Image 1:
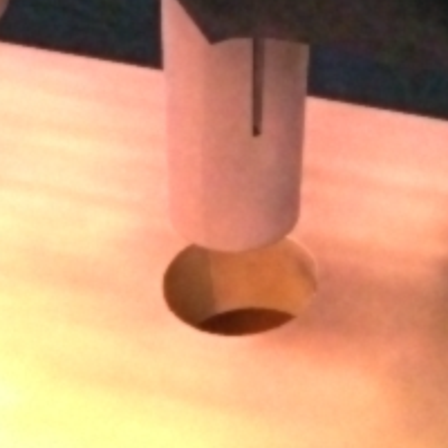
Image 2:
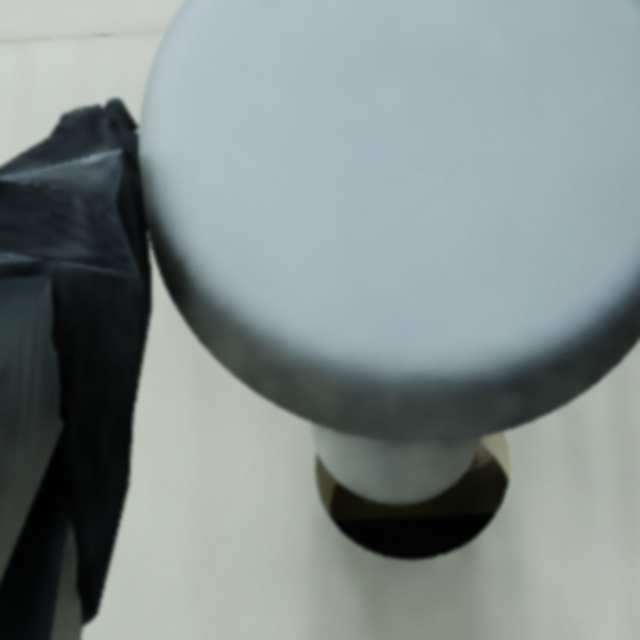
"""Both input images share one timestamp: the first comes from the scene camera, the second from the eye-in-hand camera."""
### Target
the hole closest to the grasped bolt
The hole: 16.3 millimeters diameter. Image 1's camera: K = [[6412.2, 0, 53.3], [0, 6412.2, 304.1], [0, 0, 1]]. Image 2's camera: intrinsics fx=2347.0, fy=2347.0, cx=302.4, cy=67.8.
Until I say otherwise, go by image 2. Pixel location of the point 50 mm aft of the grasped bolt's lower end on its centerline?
(417, 156)
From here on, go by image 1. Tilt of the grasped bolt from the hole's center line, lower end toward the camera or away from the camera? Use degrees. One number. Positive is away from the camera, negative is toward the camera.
-4
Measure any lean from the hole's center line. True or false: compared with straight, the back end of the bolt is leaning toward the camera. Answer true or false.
false
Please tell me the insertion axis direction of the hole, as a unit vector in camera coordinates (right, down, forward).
[0.10, 0.72, 0.68]
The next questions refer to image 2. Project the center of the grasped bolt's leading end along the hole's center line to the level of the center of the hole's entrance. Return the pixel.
(405, 468)
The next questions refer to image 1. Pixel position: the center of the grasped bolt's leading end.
(233, 213)
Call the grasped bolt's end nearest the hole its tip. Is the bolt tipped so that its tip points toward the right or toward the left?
Its tip points toward the left.
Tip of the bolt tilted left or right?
Left
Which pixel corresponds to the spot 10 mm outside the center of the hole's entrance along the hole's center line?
(232, 211)
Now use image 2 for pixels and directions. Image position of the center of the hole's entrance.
(412, 464)
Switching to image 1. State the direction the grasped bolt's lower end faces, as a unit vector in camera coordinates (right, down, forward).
[0.01, 0.78, 0.63]
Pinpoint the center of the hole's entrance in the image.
(240, 281)
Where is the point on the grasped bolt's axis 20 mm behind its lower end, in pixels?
(235, 59)
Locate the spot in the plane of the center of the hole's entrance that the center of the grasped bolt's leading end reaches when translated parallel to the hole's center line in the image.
(241, 285)
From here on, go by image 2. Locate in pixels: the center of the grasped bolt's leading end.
(396, 422)
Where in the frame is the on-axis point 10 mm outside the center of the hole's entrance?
(403, 420)
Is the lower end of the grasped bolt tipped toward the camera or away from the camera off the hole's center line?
Away
